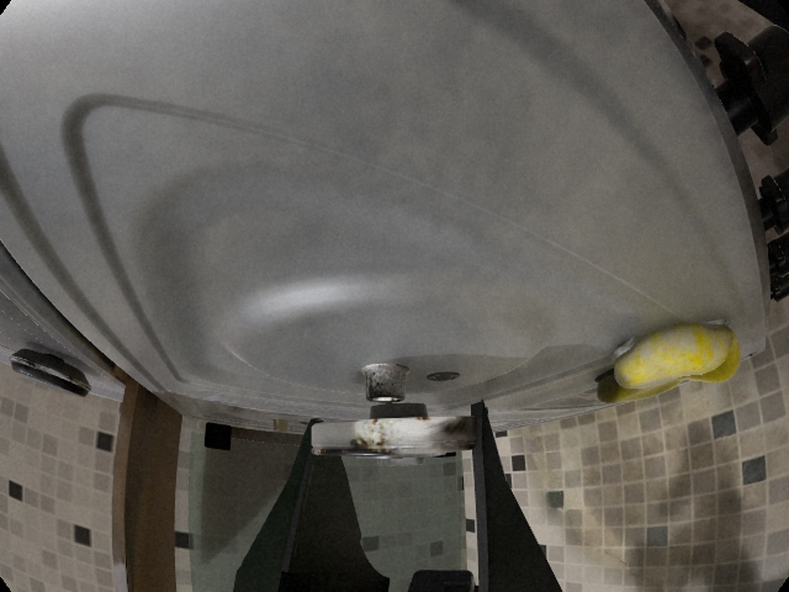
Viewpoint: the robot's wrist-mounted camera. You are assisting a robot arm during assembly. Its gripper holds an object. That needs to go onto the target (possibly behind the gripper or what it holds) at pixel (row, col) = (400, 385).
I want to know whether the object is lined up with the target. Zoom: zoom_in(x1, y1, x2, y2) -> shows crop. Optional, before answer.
zoom_in(330, 360, 460, 490)
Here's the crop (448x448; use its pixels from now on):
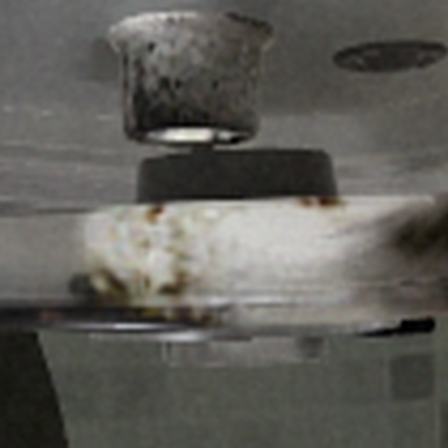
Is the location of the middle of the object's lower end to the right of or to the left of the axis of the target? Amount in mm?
Right, 4.7 mm
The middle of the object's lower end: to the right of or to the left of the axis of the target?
Right
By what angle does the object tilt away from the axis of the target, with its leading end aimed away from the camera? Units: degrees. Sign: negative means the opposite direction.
-1
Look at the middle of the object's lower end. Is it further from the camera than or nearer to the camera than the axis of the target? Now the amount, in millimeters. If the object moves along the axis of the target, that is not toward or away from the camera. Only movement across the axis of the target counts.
Unclear from this view: somewhere between 2.0 mm nearer and 11.0 mm further. A closer look or another angle would help.
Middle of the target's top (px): (192, 138)
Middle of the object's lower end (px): (234, 161)
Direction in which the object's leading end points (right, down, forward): [-0.04, -0.89, 0.45]
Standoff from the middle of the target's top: 2.3 mm
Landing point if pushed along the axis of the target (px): (234, 142)
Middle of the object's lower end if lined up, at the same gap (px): (192, 158)
